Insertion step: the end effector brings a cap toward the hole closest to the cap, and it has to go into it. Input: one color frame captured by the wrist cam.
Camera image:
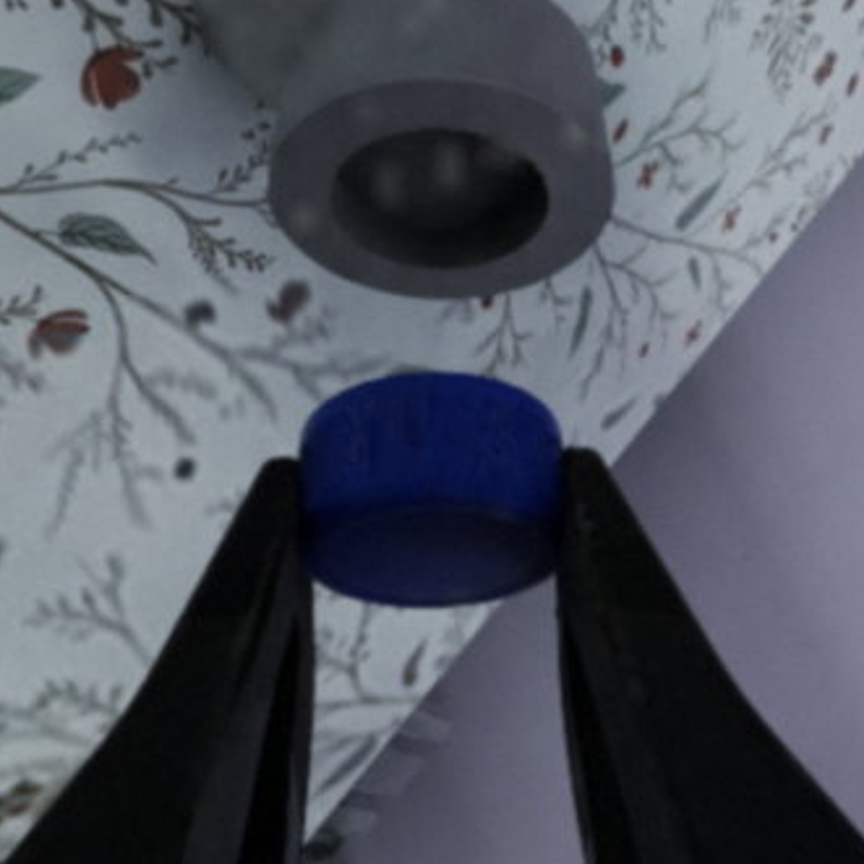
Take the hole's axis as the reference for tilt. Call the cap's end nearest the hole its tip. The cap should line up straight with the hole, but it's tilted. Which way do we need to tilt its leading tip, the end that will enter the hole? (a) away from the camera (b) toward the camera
b
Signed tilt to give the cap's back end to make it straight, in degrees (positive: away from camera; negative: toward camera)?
+5°
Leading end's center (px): x=430, y=444
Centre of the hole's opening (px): x=438, y=204
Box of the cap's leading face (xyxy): [300, 371, 560, 505]
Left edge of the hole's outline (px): x=328, y=200
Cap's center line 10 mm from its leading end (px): x=433, y=534
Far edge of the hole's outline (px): x=435, y=268
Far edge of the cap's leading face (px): x=428, y=505
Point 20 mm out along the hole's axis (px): x=433, y=327
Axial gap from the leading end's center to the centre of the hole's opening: 35 mm
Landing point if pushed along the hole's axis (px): x=438, y=207
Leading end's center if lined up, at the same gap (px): x=430, y=442
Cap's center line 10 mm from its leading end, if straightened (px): x=427, y=537
